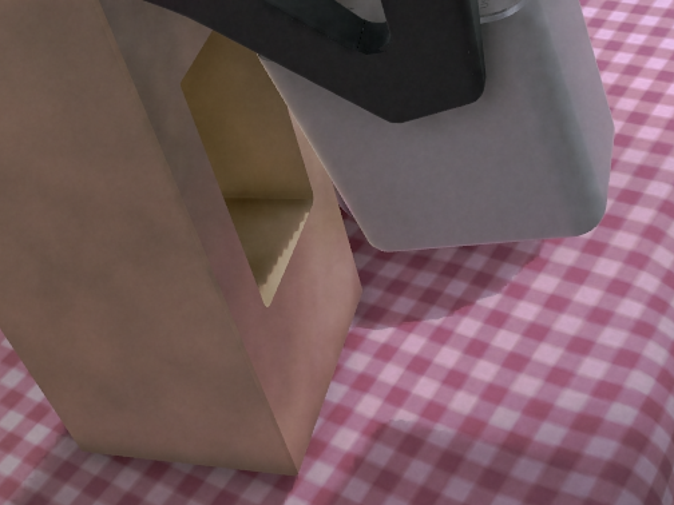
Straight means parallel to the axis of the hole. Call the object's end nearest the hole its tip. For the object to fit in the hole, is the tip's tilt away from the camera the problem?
Yes
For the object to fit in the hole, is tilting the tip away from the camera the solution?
No
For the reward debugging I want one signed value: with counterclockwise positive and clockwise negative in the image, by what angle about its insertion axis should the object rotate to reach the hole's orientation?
-8°
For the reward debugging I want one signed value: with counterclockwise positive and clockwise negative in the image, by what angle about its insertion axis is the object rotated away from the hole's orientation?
8°
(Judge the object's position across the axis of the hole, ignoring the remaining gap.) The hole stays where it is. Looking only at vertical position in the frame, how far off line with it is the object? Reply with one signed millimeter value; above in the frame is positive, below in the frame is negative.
+6.2 mm
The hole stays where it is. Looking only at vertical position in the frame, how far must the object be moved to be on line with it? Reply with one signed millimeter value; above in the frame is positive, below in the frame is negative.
-6.2 mm
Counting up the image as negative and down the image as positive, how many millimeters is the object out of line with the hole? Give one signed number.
-6.2 mm
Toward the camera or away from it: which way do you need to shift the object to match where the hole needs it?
Toward
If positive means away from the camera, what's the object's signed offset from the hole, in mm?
+1.9 mm
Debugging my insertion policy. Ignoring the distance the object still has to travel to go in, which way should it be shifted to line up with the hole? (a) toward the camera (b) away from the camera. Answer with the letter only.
a
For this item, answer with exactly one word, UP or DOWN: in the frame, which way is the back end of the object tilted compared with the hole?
UP
